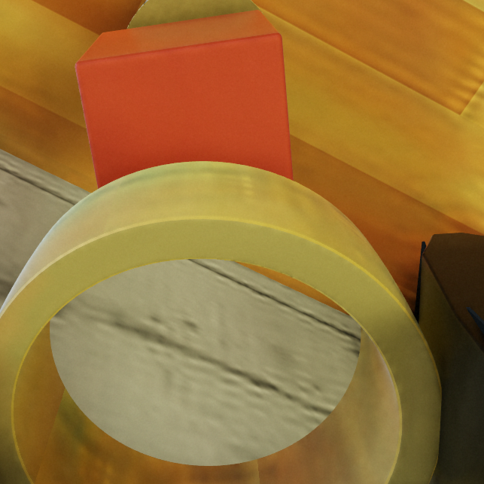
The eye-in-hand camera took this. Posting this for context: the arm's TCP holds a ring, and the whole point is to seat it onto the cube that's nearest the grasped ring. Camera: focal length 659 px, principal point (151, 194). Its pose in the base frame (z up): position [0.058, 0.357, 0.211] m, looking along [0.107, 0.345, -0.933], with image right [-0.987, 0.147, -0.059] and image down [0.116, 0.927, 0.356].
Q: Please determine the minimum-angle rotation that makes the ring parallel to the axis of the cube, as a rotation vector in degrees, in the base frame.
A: [-1, -1, 0]
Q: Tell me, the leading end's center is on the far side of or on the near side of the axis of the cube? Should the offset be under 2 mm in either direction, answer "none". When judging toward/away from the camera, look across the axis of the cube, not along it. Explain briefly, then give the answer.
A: Leading end at (202, 340), cube at (189, 148)
Gap along the axis ≈ 31.3 mm
Pushed straight on, it lands at (199, 225)
Its miss has a component of 76.9 px to the far side
Scale that way ≈ 6.29 px/mm
Offset = 76.9 / 6.29 = 12.2 mm
Final answer: far side
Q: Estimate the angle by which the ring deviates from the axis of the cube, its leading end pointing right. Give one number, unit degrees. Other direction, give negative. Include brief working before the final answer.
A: Leading end at (202, 340)
10 mm back along its center line: (202, 399)
If it were straight, that would be at (203, 400)
The difference has a component of 1.6 px left
At about 10.69 px/mm, that's 1.6 / 10.69 = 0.1 mm
Its tail end leans asin(0.1 / 10) = 1° that way, so its leading end points right
Final answer: 1
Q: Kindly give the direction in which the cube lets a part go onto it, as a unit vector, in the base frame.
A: [0.00, 0.00, -1.00]
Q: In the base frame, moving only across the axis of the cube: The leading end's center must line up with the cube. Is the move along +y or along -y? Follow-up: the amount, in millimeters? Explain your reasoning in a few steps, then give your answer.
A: Move right ≈ -1.5 mm, along [-0.99, 0.12, 0.00]
Move to the far side ≈ -12.2 mm, along [0.12, 0.99, 0.00]
y: -1.5 × 0.12 + -12.2 × 0.99 = -12.3 mm
Final answer: -y, 12.3 mm
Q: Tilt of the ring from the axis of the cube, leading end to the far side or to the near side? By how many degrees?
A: far side, 1°
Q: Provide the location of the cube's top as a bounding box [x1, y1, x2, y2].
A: [72, 31, 298, 249]
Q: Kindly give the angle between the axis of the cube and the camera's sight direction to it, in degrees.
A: 17°
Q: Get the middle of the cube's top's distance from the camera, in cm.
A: 9.7 cm
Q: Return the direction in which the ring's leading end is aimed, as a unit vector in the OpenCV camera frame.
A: [0.08, -0.34, 0.94]
